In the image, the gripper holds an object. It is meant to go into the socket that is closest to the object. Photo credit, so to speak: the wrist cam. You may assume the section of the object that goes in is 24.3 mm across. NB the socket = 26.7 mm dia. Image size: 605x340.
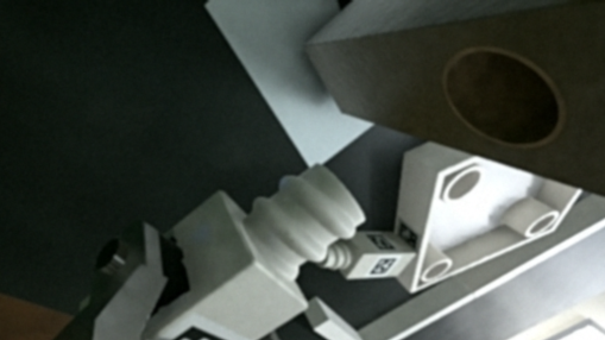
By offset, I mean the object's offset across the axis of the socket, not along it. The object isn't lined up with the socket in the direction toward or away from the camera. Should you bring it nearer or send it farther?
Farther
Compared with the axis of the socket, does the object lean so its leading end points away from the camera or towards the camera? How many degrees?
1° away
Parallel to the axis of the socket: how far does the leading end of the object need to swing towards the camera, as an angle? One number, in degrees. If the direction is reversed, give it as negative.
+1
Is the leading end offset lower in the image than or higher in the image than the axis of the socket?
higher
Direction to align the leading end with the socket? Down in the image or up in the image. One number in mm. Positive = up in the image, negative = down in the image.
-4.2
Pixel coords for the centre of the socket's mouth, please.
(494, 100)
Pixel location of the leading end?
(339, 191)
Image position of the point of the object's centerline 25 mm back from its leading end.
(265, 245)
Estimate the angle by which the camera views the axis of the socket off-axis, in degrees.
58
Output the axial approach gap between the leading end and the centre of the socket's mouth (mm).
40.7
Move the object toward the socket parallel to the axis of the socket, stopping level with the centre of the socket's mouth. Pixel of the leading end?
(487, 83)
